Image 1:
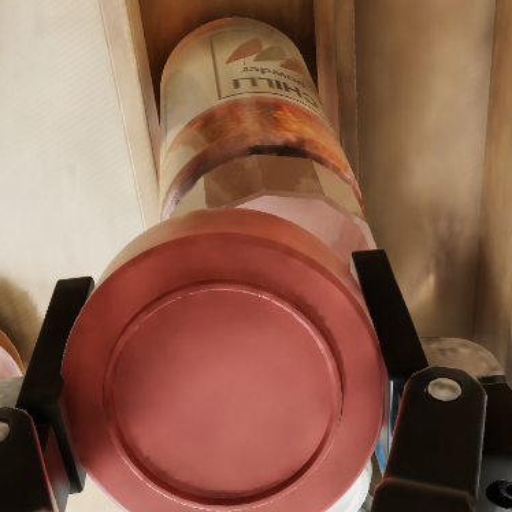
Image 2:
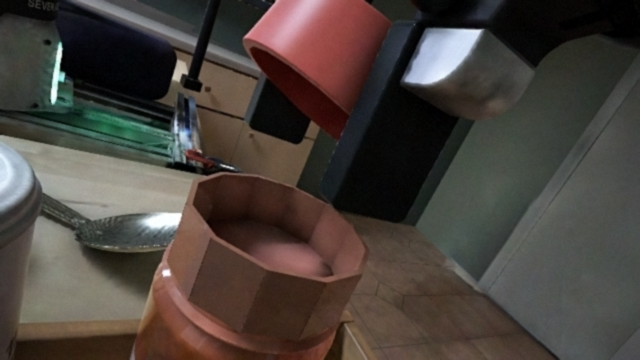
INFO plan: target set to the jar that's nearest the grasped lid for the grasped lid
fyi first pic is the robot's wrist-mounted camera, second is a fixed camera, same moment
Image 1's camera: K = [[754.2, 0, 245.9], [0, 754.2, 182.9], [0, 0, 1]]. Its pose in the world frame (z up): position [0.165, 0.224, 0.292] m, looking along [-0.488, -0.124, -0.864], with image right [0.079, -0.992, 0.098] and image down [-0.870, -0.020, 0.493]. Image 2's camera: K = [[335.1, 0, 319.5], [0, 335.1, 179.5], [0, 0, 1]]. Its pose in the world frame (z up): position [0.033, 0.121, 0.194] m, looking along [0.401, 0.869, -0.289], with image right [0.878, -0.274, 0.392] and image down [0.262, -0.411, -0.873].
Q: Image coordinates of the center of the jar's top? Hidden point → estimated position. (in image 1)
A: (275, 283)
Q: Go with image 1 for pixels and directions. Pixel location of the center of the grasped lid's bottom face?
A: (227, 352)
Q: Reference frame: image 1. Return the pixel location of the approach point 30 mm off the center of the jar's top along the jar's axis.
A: (295, 378)
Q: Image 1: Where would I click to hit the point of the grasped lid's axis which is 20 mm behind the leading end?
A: (223, 396)
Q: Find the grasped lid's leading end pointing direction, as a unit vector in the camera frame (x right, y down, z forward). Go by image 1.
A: [0.01, -0.14, 0.99]
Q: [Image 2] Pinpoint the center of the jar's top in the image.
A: (284, 216)
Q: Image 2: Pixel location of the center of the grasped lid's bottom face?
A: (322, 115)
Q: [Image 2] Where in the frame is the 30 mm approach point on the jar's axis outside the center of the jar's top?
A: (330, 110)
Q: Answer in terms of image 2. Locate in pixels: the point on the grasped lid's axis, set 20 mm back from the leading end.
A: (368, 60)
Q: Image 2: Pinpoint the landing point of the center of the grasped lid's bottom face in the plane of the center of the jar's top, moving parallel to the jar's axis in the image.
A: (287, 197)
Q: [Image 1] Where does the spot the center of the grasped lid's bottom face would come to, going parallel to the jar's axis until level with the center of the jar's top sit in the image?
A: (218, 269)
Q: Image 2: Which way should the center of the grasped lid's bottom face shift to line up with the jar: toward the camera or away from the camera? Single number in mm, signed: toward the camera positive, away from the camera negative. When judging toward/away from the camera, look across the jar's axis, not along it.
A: 13.6
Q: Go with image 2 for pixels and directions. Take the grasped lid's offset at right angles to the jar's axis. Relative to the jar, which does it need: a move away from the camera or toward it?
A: toward
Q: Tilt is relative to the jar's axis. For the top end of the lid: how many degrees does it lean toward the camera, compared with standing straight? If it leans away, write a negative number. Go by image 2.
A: -15.2°
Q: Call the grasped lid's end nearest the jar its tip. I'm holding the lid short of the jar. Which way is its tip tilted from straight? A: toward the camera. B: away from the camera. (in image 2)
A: A
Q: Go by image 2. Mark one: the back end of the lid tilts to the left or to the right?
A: right
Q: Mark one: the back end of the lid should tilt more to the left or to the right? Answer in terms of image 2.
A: left
